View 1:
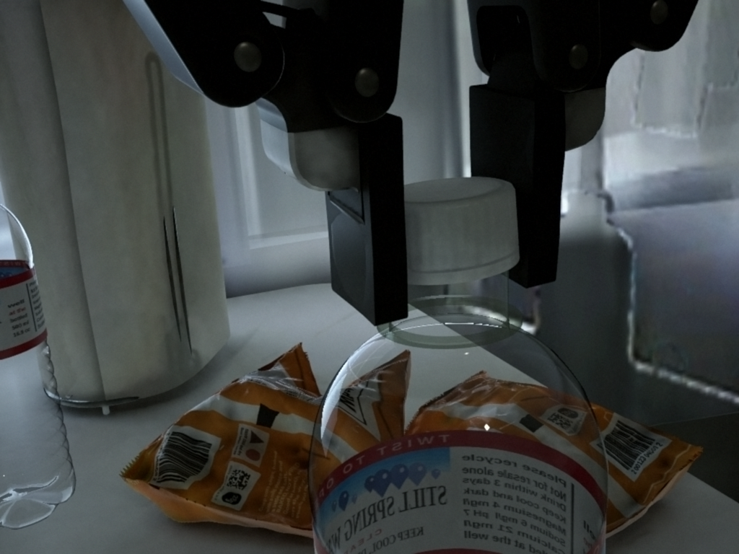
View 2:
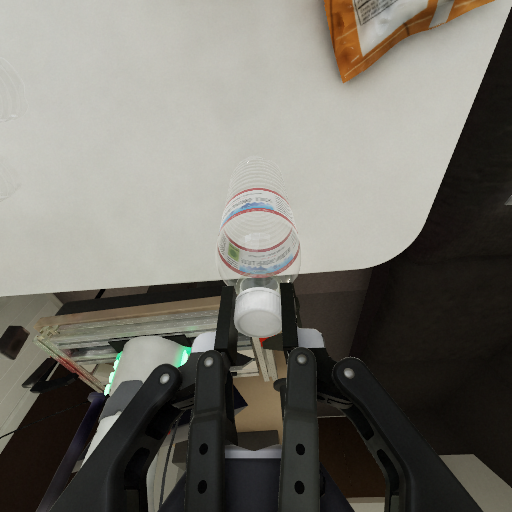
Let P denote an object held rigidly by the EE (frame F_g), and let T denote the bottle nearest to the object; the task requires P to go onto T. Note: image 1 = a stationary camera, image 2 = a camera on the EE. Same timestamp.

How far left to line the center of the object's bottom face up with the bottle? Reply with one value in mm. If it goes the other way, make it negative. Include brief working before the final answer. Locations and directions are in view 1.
Leading end at [447, 262], bottle at [448, 315]
Gap along the axis ≈ 11.3 mm
Pushed straight on, it lands at [449, 316]
Its miss has a component of 0.4 px right
Scale that way ≈ 4.94 px/mm
Offset = 0.4 / 4.94 = 0.1 mm
Final answer: 0.1
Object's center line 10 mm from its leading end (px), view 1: [443, 213]
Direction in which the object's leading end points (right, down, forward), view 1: [0.10, 0.95, 0.29]
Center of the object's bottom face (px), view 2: [259, 303]
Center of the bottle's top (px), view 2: [259, 288]
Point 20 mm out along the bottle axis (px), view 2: [260, 315]
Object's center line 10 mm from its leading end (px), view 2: [259, 317]
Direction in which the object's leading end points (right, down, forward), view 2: [0.04, -0.63, 0.77]
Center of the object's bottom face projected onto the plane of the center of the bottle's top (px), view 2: [259, 289]

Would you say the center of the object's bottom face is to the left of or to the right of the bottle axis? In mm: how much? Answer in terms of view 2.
0.1 mm left

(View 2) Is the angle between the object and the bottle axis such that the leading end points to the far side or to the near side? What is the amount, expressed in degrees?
0°
